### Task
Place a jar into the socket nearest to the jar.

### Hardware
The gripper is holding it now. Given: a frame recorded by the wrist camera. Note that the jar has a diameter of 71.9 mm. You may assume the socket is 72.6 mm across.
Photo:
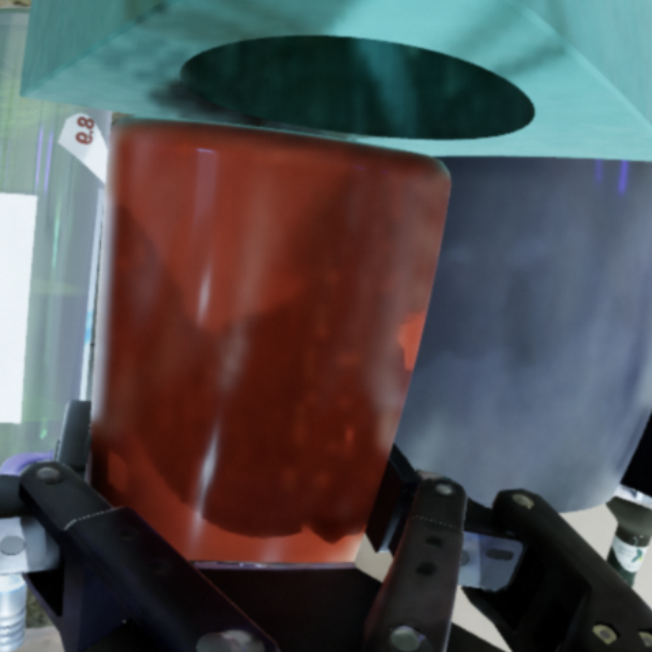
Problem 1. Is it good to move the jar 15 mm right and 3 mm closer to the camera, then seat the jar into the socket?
No. Tilt the jar's rear end 10.7° closer to the camera, pivoting on its leading end. Then make that move, and slide it straight in.
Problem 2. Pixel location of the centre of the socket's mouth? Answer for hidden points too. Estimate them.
(357, 99)
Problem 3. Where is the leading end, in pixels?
(283, 131)
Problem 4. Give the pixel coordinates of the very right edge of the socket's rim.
(524, 127)
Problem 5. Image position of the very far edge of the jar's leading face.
(291, 133)
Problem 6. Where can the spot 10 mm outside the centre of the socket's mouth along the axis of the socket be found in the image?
(353, 146)
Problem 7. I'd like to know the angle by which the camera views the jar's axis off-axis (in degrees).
89.6
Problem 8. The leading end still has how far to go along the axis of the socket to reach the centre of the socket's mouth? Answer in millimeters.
8 mm
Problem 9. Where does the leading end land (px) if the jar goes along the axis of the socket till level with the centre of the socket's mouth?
(285, 95)
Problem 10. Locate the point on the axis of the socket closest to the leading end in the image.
(354, 136)
